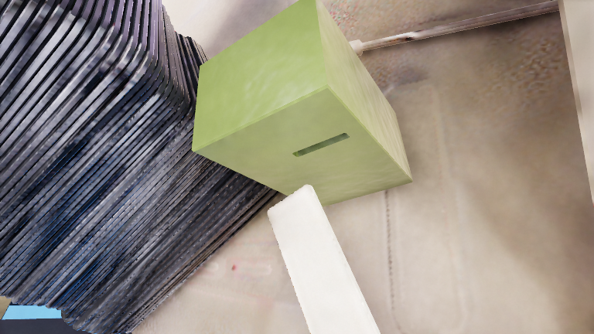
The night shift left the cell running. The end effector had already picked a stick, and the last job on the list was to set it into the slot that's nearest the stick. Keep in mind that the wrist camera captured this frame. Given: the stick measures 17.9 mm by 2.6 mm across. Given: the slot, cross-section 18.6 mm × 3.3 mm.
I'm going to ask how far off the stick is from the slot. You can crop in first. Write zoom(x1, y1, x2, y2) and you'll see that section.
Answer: zoom(180, 14, 500, 334)
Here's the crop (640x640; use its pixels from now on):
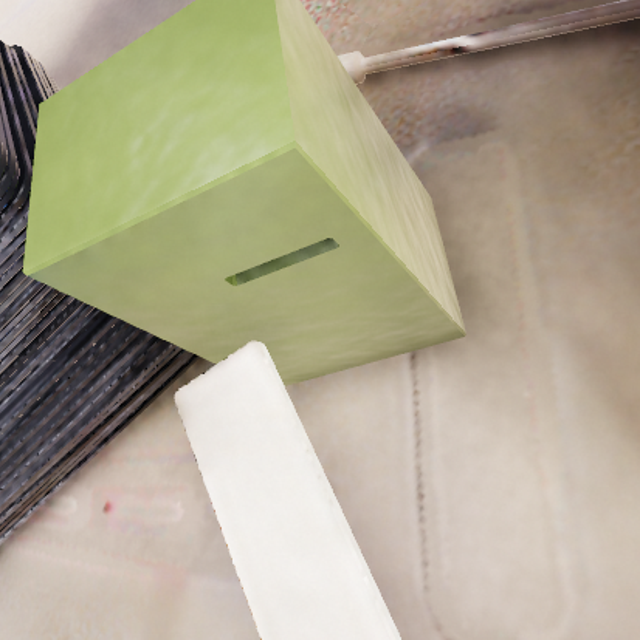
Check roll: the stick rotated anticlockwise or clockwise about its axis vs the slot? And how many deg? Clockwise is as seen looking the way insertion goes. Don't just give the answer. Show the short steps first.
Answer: Across its leading end, its midline runs from (175, 394) to (259, 338)
Matched to the slot, that would run from (175, 394) to (259, 338)
So it's rolled about 0°
So: 0°
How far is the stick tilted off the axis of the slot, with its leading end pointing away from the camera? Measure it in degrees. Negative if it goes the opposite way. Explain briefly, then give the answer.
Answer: If it were straight, the stick would be seen about 69° from end-on
It's seen about 66° from end-on
Its back end leans 69 - 66 = 3° nearer to the camera, so its leading end points further from the camera
So: 3
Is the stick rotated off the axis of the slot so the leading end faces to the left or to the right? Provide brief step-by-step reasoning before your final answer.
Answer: Leading end at (216, 367)
30 mm back along its center line: (291, 550)
If it were straight, that would be at (227, 567)
The difference has a component of 65.2 px to the right
At about 7.18 px/mm, that's 65.2 / 7.18 = 9.1 mm
Its back end leans asin(9.1 / 30) = 18° that way, so its leading end points to the left
So: left
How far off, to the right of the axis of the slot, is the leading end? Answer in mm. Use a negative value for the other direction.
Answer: -11.3
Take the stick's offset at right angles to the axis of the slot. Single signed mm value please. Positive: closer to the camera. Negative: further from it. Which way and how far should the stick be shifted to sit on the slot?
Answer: 12.7
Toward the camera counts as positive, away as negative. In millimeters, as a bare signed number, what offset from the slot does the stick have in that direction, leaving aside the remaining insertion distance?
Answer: -12.7
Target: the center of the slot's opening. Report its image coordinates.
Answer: (280, 263)
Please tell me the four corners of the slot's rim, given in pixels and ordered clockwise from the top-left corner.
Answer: (222, 279), (331, 236), (340, 246), (234, 286)
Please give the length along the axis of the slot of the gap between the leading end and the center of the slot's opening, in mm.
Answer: 10.9 mm
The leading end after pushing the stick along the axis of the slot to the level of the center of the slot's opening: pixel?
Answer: (212, 307)
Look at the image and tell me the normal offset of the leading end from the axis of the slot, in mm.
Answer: 17.0 mm
